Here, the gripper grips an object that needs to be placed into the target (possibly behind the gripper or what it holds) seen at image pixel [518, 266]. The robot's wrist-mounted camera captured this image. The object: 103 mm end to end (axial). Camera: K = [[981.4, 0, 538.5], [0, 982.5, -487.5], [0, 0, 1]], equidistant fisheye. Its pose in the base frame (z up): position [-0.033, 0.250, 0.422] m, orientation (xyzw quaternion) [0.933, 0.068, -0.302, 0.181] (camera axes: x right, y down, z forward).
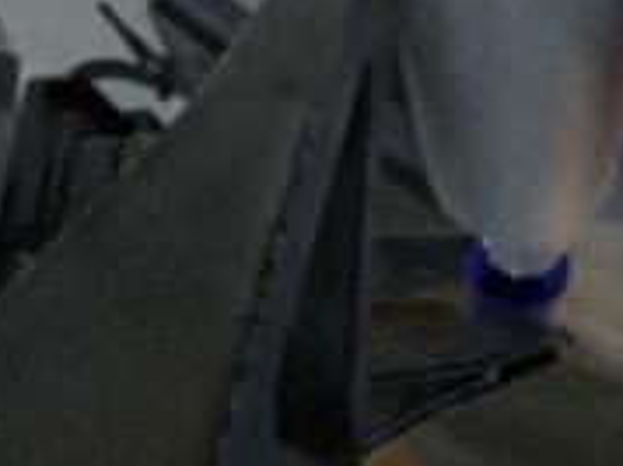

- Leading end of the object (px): (524, 241)
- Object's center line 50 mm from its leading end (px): (516, 107)
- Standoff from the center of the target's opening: 10.2 mm
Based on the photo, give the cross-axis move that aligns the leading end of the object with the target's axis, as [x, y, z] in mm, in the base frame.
[0.0, 0.0, 0.6]
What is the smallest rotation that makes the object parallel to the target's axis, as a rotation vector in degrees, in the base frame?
[-7, 0, -2]
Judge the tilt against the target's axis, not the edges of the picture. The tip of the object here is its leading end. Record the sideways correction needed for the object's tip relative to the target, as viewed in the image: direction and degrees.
Left, 5°
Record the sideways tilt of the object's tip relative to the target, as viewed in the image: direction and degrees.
Right, 5°
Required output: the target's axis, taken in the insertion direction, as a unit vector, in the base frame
[-0.06, -1.00, 0.04]
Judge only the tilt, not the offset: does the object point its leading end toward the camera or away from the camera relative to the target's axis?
Away
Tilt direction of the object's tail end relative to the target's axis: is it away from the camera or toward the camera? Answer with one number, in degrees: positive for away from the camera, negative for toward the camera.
-5
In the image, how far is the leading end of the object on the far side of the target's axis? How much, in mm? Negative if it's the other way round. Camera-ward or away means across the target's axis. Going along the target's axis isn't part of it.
0.5
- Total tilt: 7°
